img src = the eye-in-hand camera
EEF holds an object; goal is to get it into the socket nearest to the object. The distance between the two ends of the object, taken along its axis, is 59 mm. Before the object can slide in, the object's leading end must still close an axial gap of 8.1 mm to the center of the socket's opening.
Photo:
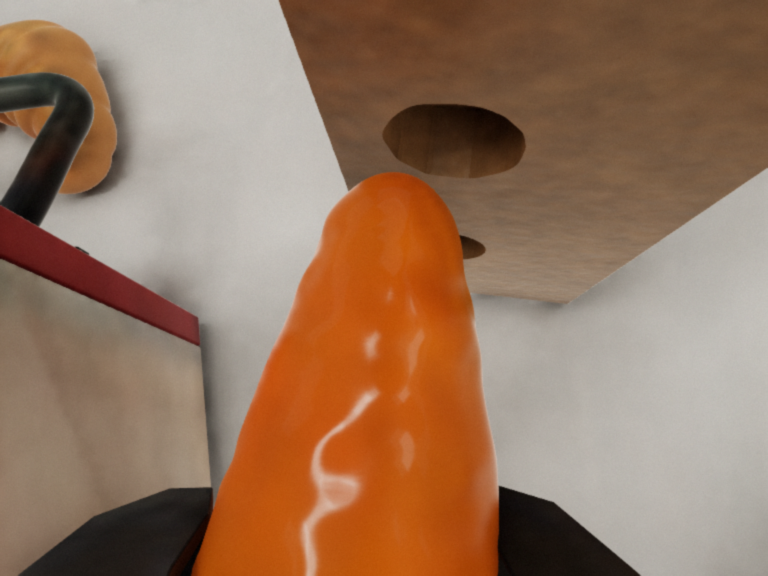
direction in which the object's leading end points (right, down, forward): [0.12, -0.97, 0.19]
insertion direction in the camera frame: [0.14, -0.97, 0.21]
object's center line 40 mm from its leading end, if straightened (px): [348, 542]
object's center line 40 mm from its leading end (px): [355, 541]
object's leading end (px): [400, 177]
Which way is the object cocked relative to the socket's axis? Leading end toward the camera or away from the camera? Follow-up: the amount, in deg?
toward, 1°
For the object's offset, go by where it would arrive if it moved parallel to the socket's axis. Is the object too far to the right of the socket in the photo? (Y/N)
N
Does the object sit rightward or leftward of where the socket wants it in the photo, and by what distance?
Leftward, 6.2 mm
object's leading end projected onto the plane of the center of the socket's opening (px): [408, 116]
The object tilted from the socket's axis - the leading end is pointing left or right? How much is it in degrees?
left, 1°
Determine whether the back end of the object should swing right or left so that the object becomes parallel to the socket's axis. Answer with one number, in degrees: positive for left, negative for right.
1
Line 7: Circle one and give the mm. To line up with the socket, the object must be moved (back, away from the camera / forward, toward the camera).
Back, away from the camera, 5.6 mm
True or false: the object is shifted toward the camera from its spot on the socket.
True
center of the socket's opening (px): [454, 145]
